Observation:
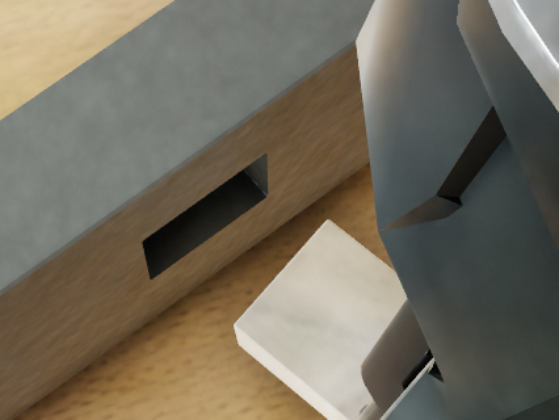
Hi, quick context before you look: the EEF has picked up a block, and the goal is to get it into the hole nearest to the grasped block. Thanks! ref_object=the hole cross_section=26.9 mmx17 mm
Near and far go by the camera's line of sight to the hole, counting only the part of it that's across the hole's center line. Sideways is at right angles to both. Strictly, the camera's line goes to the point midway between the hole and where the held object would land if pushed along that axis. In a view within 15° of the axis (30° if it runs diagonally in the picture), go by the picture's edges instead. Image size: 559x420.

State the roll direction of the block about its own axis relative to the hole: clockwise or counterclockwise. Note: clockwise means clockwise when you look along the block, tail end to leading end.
Counterclockwise
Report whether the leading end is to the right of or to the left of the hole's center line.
Right
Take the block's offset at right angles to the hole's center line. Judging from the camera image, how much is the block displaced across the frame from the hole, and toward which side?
2.4 mm toward the right
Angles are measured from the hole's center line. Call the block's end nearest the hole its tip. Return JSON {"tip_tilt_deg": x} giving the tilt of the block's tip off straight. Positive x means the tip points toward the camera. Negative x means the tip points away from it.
{"tip_tilt_deg": 7}
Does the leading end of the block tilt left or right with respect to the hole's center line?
Left
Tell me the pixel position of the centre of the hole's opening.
[207, 218]
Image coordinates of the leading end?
[281, 282]
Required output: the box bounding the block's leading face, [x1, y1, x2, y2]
[232, 217, 327, 344]
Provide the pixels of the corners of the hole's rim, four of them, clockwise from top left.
[141, 241], [266, 152], [268, 196], [150, 280]
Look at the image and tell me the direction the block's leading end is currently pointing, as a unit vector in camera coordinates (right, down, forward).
[-0.73, -0.62, 0.28]
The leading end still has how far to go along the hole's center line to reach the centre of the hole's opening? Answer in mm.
17.7 mm
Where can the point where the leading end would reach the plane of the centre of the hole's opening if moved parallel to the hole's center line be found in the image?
[218, 210]
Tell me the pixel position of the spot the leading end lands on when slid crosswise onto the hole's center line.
[270, 290]
